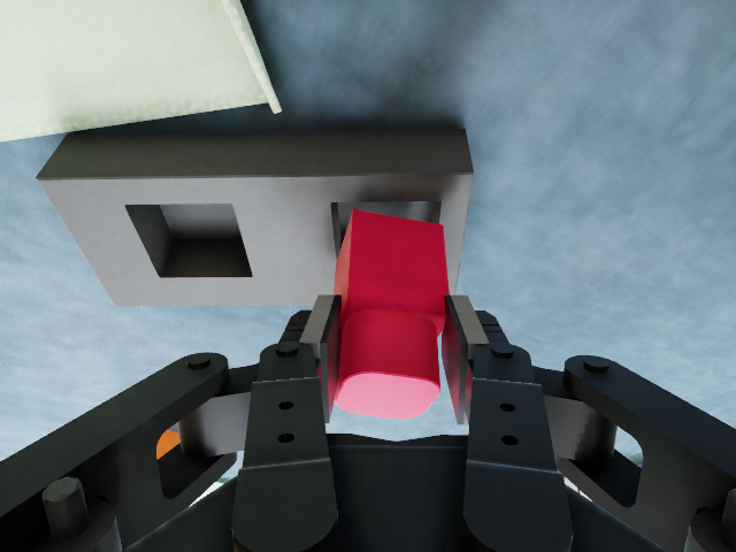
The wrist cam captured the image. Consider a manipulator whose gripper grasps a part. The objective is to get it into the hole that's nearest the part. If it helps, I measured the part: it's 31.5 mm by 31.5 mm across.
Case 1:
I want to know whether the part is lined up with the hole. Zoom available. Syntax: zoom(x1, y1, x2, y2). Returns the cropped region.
zoom(190, 130, 510, 450)
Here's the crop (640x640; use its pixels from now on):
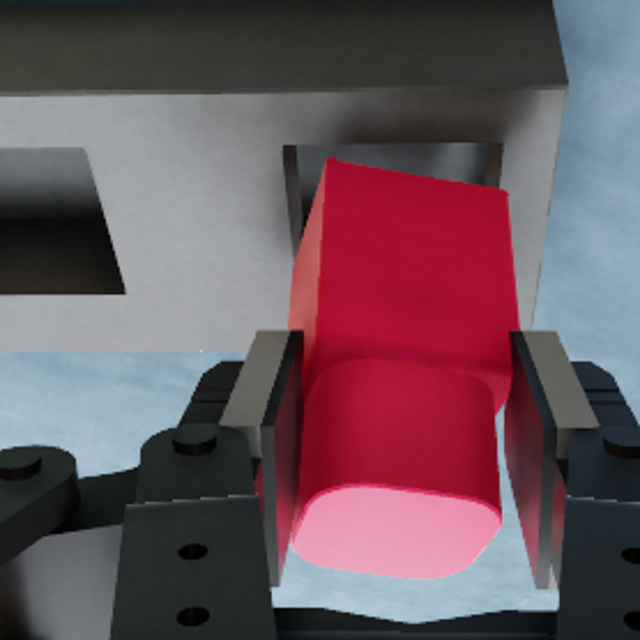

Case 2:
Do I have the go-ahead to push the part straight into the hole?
No. Swing the part's tail end 4° toward the viewer, pivoting on its leading end. Roll it 15° anticlockwise, as seen from its tail end. Then guide it straight in.

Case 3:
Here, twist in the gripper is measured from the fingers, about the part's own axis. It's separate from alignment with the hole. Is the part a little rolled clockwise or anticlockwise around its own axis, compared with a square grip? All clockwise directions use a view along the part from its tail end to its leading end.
Clockwise

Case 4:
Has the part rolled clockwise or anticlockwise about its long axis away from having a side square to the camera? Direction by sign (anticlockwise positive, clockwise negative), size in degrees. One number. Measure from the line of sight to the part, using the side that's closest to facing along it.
-15
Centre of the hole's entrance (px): [392, 223]
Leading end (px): [395, 233]
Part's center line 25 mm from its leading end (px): [394, 348]
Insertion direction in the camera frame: [0.02, -0.74, 0.67]
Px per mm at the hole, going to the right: 5.5
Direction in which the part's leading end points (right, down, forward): [0.02, -0.78, 0.62]
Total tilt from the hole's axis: 4°
